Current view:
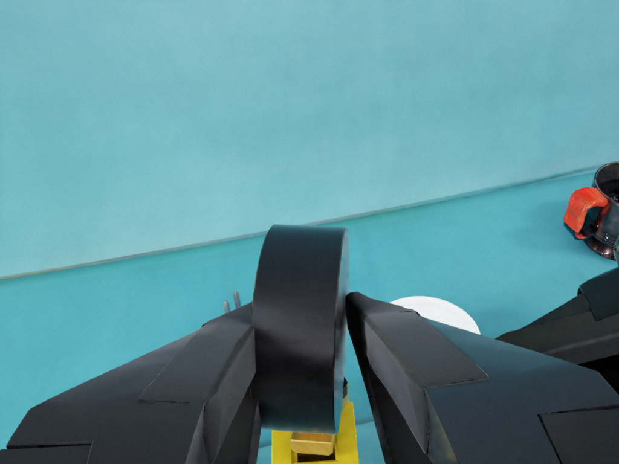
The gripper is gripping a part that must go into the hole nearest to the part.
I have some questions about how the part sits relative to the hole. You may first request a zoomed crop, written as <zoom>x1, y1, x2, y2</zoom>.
<zoom>230, 304, 390, 464</zoom>
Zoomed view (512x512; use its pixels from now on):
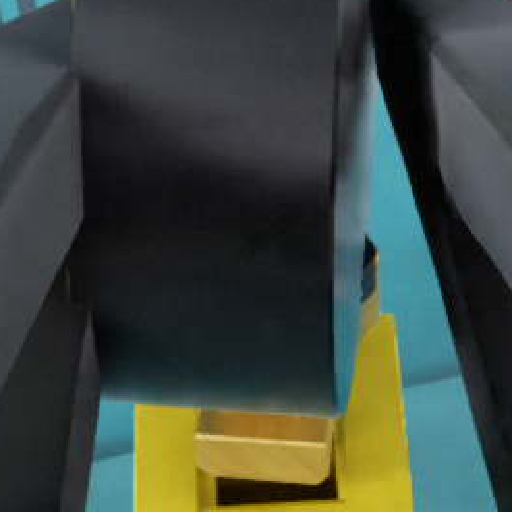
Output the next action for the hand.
Turn the part 8° counterclockwise, as seen from its top. Move the part 1.9 mm away from the camera. Then slide it straight in.
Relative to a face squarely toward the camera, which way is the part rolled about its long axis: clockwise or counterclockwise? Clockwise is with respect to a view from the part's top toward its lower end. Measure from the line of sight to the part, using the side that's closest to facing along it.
clockwise
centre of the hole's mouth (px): [269, 437]
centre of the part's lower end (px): [271, 432]
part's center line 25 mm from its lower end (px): [259, 271]
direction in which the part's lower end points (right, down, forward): [0.05, 0.76, 0.65]
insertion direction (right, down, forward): [0.05, 0.74, 0.67]
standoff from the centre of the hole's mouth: 4.2 mm
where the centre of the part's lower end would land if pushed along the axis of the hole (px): [273, 455]
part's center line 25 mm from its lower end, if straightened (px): [257, 279]
